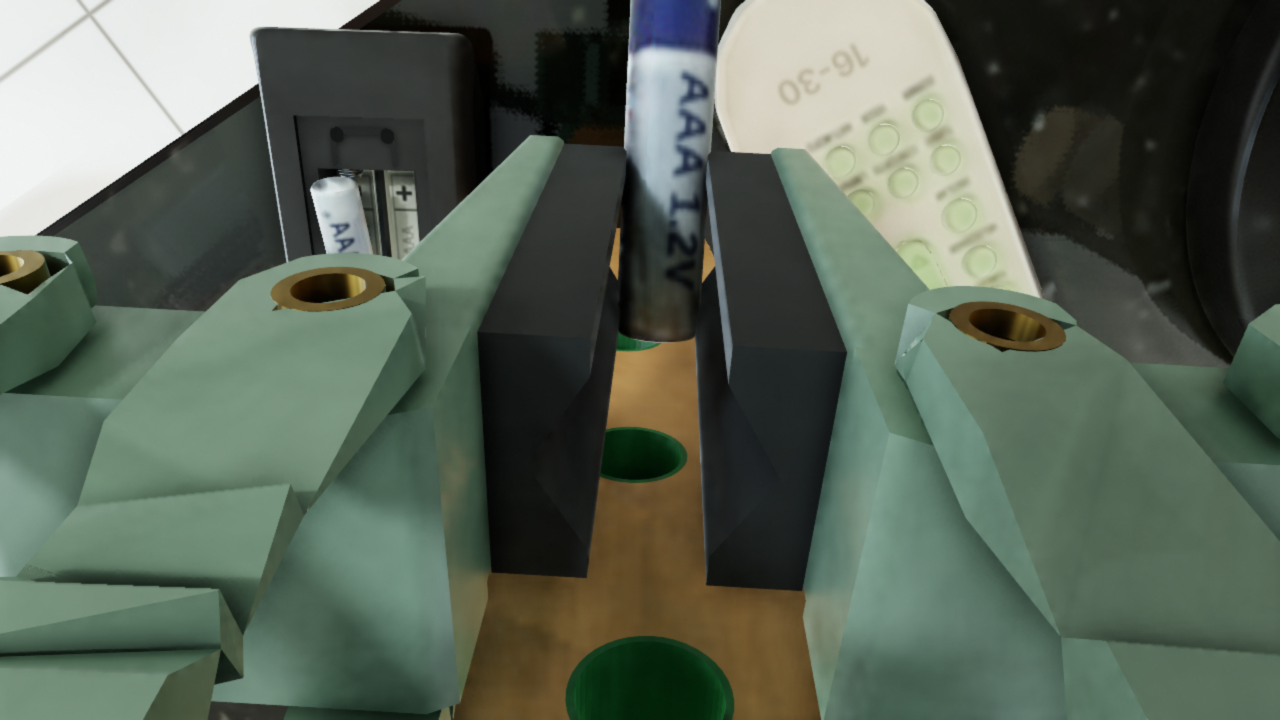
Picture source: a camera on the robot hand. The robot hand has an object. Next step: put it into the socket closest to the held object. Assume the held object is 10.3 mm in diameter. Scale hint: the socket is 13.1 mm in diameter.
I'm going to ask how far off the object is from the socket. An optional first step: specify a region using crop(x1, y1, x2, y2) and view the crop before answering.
crop(390, 0, 950, 560)
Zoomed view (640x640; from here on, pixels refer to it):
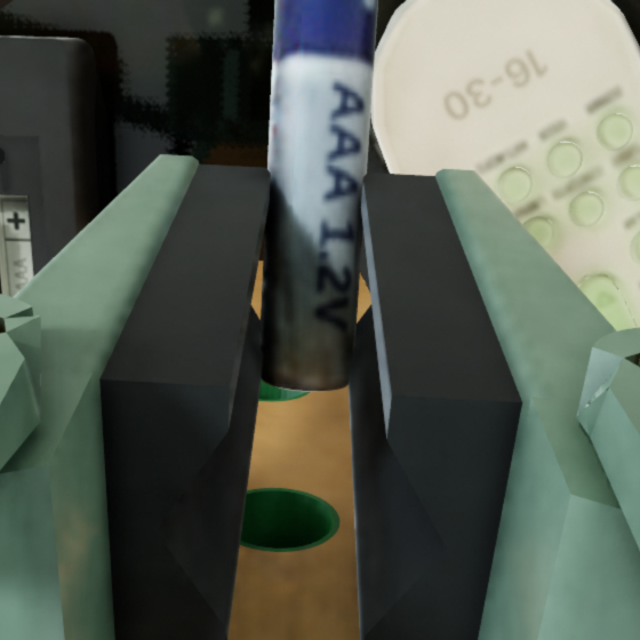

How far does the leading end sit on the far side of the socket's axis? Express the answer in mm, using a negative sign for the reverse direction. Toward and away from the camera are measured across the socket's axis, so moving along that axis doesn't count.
+0.5

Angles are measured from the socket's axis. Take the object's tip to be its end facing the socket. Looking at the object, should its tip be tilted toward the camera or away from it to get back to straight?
away

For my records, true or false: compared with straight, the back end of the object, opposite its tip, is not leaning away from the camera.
False

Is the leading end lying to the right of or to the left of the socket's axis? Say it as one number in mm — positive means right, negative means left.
+2.4

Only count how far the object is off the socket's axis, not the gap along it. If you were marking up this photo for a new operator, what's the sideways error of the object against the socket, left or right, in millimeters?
Right, 2.4 mm
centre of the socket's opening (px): (276, 517)
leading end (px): (304, 384)
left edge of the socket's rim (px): (220, 515)
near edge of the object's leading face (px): (305, 394)
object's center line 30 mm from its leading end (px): (321, 96)
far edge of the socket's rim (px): (278, 490)
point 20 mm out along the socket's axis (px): (284, 355)
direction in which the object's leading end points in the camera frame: [-0.05, 0.97, 0.22]
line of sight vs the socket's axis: 60°
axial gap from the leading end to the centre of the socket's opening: 16.6 mm
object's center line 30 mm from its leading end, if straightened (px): (320, 96)
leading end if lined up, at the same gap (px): (282, 385)
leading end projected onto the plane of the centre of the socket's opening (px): (297, 516)
